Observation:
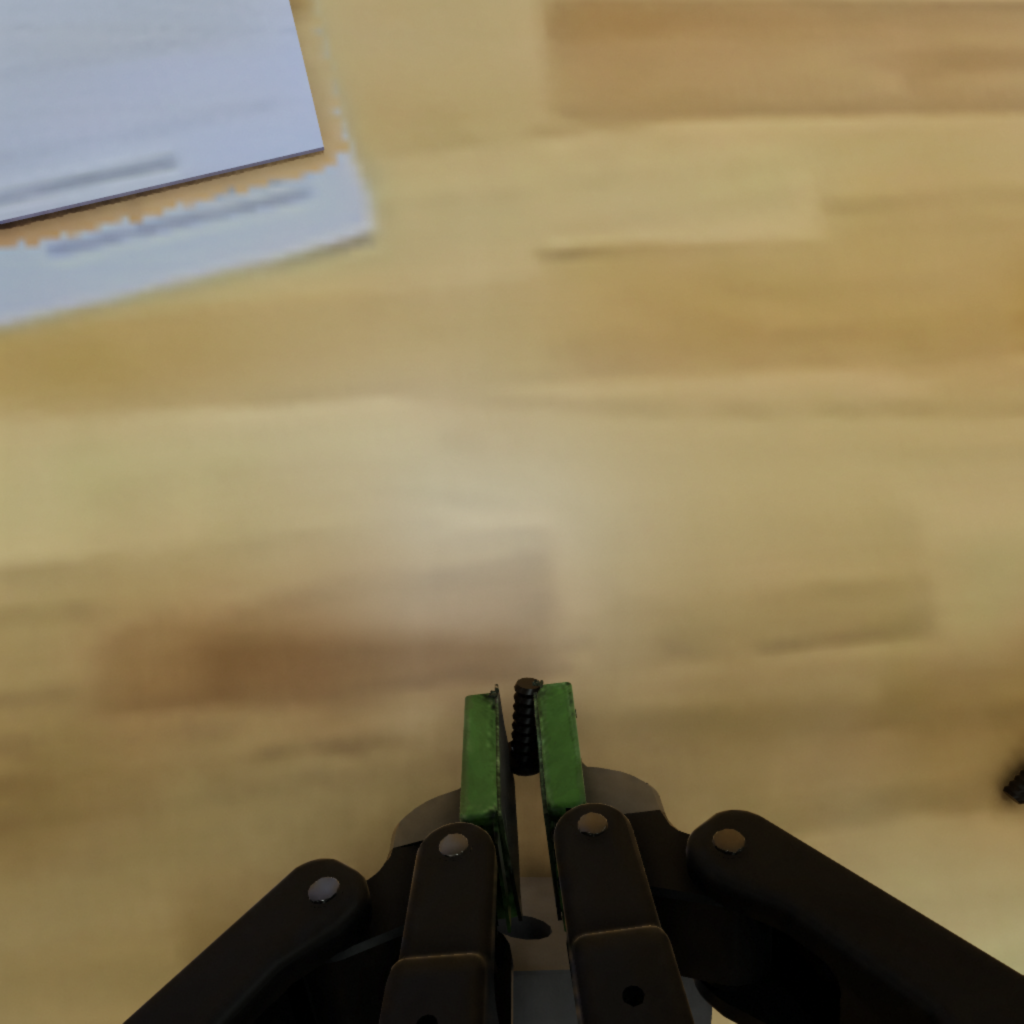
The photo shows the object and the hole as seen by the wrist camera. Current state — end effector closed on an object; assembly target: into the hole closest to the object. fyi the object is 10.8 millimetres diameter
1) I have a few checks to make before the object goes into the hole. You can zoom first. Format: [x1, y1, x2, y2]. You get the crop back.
[210, 514, 720, 1024]
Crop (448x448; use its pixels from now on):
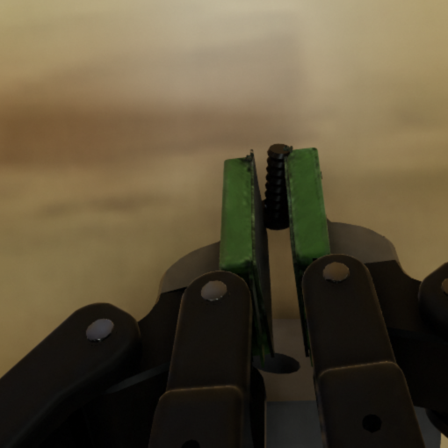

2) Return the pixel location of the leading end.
(275, 223)

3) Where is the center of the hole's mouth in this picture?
(274, 362)

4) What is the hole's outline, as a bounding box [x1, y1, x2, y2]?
[248, 352, 300, 373]

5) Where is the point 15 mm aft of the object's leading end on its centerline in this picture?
(279, 166)

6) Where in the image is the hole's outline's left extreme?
(248, 358)

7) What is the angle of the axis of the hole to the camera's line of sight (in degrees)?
70°

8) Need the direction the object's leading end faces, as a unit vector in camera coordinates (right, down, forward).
[-0.05, 0.97, 0.24]

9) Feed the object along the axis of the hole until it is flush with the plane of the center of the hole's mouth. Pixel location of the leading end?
(259, 374)

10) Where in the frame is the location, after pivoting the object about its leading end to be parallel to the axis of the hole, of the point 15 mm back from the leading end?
(282, 159)

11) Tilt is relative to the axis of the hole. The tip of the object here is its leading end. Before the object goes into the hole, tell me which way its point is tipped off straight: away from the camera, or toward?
Away

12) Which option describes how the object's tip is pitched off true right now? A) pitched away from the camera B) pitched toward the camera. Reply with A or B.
A

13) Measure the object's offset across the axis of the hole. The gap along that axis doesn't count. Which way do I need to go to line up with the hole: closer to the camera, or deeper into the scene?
Deeper into the scene.

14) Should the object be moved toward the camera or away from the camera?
away from the camera

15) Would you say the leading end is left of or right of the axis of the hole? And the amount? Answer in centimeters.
Left, 0.3 cm

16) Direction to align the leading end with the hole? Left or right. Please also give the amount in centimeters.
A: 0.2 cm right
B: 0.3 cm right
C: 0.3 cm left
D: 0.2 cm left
B
